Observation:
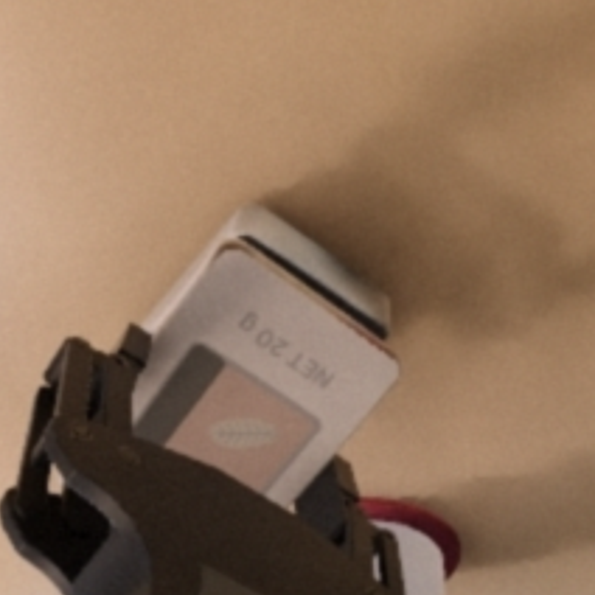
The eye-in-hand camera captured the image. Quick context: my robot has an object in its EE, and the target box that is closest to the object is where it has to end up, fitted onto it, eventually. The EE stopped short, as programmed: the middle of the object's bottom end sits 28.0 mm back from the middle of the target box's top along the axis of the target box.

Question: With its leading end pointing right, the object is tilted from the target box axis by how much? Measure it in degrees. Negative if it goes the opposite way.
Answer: -6
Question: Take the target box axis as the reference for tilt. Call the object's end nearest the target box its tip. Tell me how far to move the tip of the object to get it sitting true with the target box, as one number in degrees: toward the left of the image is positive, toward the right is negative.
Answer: -6°
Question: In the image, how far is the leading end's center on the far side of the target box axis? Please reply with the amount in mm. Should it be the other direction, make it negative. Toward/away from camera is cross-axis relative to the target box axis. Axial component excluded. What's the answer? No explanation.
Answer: -6.2
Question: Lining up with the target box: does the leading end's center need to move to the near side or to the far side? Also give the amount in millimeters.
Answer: 6.2 mm to the far side
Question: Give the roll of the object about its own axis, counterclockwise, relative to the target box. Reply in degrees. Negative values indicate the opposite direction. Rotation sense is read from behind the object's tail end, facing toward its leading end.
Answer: 0
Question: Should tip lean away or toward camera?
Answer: toward
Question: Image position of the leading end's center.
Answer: (224, 414)
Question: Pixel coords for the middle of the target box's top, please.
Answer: (236, 364)
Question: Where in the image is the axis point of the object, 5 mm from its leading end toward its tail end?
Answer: (225, 422)
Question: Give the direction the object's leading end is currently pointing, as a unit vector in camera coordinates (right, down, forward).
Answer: [-0.02, -0.35, 0.94]
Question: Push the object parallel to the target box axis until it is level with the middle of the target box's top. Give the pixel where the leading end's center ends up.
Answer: (239, 350)
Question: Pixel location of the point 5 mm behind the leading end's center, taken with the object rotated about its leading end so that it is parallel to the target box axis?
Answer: (221, 427)
